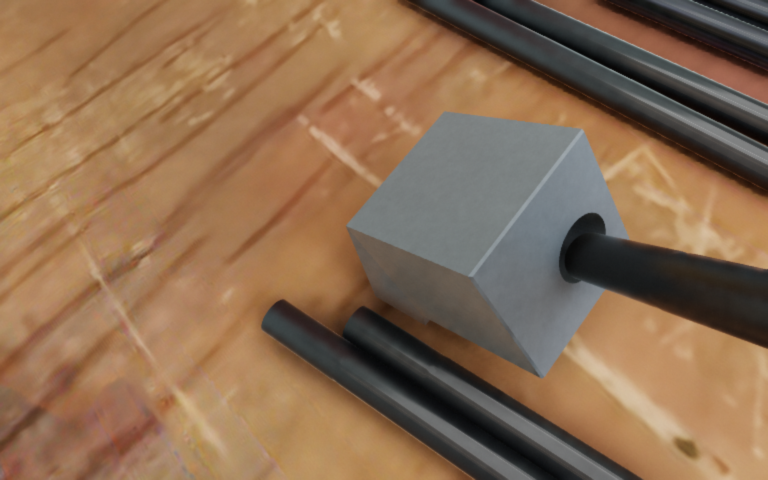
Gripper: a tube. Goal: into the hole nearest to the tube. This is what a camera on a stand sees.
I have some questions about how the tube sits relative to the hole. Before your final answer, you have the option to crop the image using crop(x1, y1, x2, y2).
crop(478, 100, 768, 390)
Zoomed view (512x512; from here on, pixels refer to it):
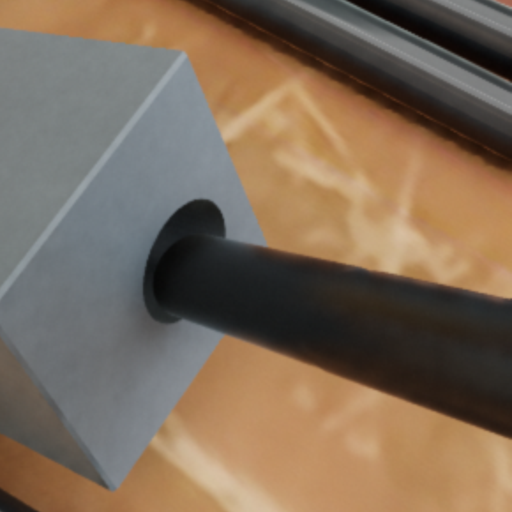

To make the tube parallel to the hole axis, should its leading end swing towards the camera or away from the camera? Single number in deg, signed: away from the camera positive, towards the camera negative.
-25

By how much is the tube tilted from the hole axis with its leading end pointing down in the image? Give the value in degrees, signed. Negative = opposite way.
1

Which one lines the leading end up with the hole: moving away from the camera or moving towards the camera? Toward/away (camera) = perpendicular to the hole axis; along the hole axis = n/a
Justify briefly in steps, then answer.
Leading end at (192, 275), hole at (185, 261)
Gap along the axis ≈ 2.2 mm
Pushed straight in, it lands at (177, 271)
Its miss has a component of 4.8 px towards the camera
Scale that way ≈ 4.37 px/mm
Offset = 4.8 / 4.37 = 1.1 mm
Answer: Away
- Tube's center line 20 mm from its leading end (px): (295, 305)
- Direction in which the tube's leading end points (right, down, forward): [-0.24, -0.14, 0.96]
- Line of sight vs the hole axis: 58°
